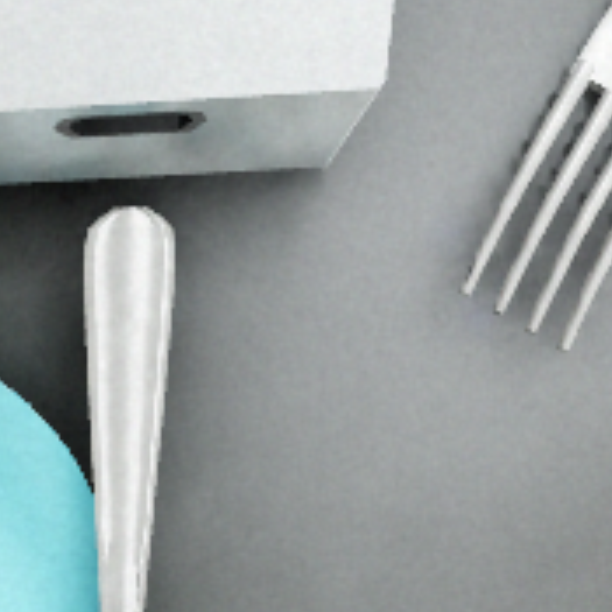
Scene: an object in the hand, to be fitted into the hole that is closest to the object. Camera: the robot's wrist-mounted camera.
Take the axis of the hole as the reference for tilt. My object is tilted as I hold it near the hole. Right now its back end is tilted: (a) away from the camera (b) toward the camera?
b
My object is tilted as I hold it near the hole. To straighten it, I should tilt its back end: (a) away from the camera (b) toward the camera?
a
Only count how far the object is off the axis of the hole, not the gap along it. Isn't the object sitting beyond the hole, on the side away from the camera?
Yes
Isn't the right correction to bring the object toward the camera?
Yes
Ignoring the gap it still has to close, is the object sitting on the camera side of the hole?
No
